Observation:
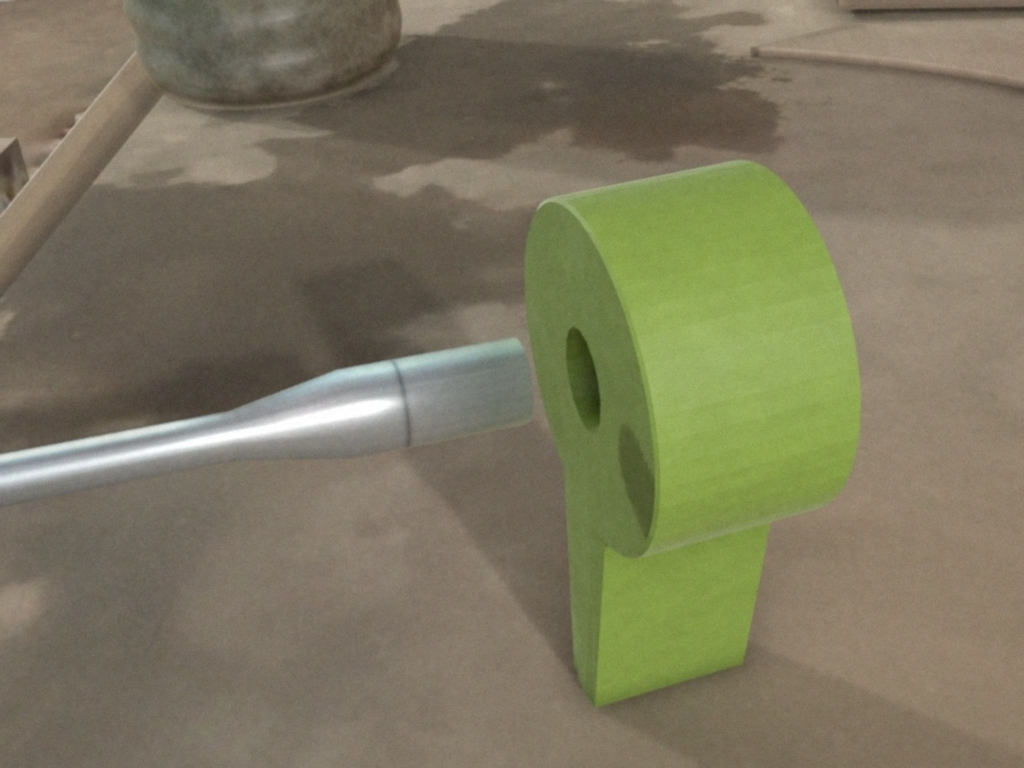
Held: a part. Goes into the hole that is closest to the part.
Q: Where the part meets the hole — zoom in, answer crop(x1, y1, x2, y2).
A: crop(270, 170, 720, 620)
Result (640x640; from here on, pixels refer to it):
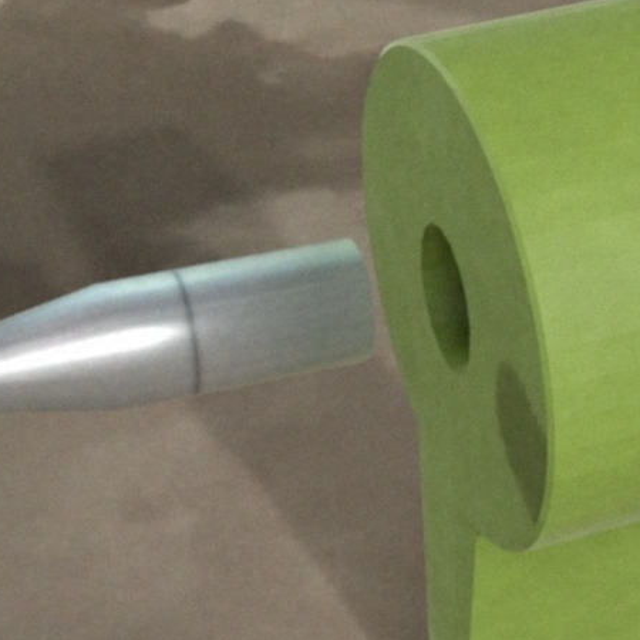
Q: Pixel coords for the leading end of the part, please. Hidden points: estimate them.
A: (358, 299)
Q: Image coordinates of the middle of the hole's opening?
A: (444, 299)
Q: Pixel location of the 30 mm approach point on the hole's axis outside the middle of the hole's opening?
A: (208, 355)
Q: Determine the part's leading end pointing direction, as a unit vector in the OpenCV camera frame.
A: [0.95, -0.21, 0.24]
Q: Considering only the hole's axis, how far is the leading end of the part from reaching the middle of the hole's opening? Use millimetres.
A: 12.2 mm
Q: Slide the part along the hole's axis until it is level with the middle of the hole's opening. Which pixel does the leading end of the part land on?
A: (456, 276)
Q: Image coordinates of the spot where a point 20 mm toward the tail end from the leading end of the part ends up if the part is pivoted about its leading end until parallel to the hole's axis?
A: (193, 337)
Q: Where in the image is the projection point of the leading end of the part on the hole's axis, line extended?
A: (350, 321)
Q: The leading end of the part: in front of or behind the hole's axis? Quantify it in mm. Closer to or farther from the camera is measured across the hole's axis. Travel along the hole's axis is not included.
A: in front, 6.7 mm
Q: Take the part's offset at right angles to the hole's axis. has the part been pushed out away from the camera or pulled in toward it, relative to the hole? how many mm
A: pulled in toward the camera, 6.7 mm
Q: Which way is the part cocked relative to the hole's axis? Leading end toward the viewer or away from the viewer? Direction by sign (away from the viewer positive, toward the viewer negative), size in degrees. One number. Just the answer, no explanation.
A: 0
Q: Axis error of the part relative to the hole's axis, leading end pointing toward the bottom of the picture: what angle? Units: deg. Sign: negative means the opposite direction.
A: +1
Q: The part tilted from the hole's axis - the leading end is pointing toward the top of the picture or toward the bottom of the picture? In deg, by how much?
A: down, 1°
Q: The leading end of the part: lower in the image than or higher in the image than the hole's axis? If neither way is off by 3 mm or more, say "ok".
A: ok
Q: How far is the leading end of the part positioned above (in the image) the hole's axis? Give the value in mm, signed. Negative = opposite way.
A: +2.4
